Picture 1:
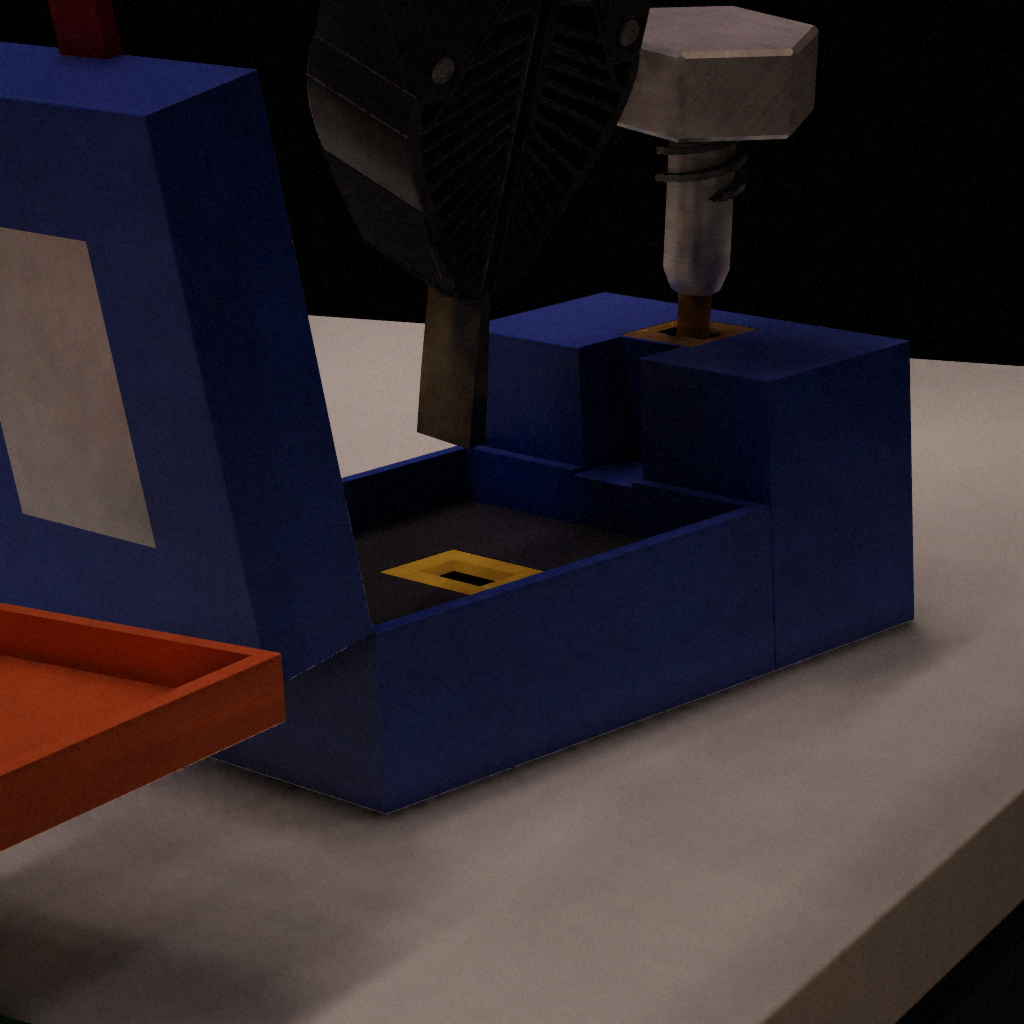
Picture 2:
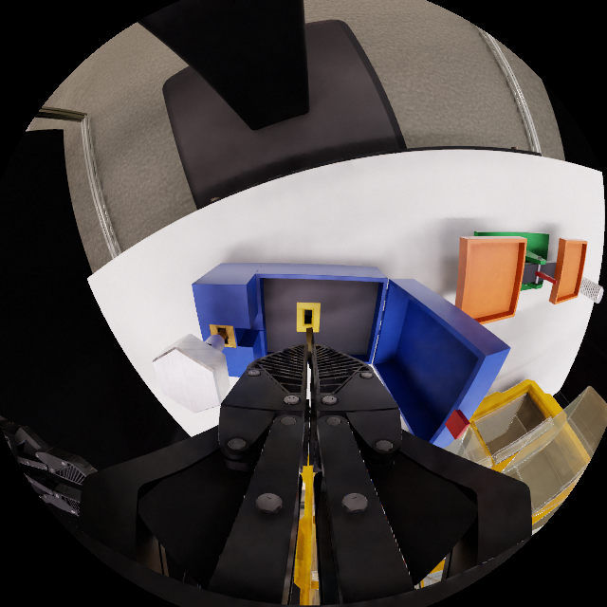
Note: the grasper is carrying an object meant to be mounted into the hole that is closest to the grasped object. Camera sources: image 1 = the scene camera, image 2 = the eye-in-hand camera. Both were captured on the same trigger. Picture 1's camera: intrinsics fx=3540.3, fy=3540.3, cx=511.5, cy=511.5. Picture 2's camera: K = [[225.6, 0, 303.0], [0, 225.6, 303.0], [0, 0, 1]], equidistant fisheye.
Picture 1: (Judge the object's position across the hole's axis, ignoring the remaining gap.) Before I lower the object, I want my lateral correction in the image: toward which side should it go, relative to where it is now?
The right.
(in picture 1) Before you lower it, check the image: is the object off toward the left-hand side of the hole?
Yes
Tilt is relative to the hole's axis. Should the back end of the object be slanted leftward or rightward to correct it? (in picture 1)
It should be slanted leftward.
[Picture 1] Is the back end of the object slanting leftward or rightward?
It slants rightward.
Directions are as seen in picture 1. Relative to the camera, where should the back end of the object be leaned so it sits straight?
Away from the camera
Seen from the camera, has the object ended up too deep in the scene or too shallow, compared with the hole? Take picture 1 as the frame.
Too shallow
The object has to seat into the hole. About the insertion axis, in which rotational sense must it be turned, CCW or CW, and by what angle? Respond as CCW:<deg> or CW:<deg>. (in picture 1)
CW:9.2
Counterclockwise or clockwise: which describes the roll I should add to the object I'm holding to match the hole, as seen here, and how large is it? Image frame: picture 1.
Clockwise, 9.2°.
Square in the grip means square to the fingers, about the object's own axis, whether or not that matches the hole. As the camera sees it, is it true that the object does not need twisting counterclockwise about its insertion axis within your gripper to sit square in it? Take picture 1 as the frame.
Yes
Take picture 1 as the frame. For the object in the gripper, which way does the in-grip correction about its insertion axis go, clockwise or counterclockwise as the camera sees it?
clockwise
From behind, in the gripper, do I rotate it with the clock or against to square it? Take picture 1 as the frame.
with
